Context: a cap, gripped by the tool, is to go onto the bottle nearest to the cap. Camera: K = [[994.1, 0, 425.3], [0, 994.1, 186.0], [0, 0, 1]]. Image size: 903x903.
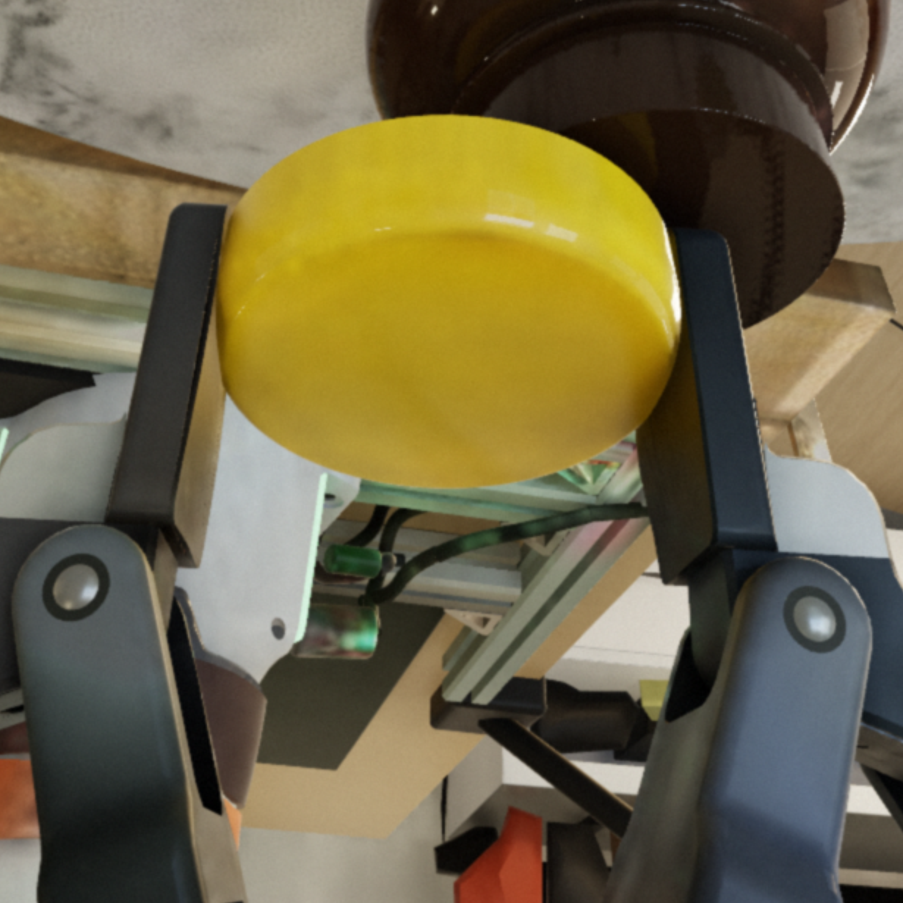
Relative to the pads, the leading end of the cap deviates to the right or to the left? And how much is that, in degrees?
0 deg
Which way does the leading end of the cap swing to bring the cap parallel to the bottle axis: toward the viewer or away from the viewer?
toward
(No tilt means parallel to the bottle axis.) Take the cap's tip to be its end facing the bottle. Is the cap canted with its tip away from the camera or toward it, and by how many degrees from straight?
Tip away from the camera, 2°
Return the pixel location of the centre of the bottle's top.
(646, 248)
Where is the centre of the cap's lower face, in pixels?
(444, 281)
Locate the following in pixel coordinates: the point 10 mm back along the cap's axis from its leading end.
(444, 346)
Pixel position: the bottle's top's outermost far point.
(641, 354)
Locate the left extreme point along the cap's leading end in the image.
(228, 295)
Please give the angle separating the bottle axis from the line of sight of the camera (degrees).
51
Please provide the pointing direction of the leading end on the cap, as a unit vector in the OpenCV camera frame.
[0.02, -0.71, 0.71]
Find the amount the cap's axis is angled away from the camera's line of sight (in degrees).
50
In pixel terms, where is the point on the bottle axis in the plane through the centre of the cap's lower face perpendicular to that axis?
(652, 284)
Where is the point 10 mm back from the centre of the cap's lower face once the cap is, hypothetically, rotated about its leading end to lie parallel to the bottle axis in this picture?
(443, 347)
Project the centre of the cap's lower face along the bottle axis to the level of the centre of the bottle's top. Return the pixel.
(445, 245)
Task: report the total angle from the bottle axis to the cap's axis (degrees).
2
